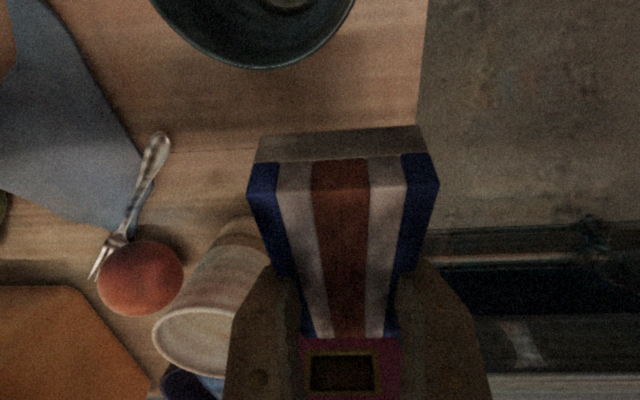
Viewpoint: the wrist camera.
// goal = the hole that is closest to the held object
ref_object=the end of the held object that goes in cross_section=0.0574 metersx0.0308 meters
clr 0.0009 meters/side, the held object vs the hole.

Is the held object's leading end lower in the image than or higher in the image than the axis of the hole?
Higher

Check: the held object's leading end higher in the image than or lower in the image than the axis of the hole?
Higher

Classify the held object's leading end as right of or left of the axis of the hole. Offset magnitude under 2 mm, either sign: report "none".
Right

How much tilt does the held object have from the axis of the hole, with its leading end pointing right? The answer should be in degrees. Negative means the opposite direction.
0

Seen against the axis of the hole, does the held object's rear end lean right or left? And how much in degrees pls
0 deg

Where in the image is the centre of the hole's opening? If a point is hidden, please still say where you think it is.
[341, 370]

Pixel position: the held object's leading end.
[348, 313]

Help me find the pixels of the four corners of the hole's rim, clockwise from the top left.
[311, 352], [371, 351], [375, 391], [309, 391]

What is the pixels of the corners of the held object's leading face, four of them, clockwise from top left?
[304, 291], [391, 288], [398, 338], [302, 339]

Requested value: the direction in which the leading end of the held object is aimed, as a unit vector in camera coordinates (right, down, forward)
[0.09, 0.68, 0.73]

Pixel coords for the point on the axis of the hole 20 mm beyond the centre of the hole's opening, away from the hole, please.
[340, 364]

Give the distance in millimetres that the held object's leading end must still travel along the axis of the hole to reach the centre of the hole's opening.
Can't tell exactly from nearly end-on: probably 122 to 156 mm. A side view would settle it.

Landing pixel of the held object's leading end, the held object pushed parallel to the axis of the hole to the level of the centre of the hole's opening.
[352, 368]
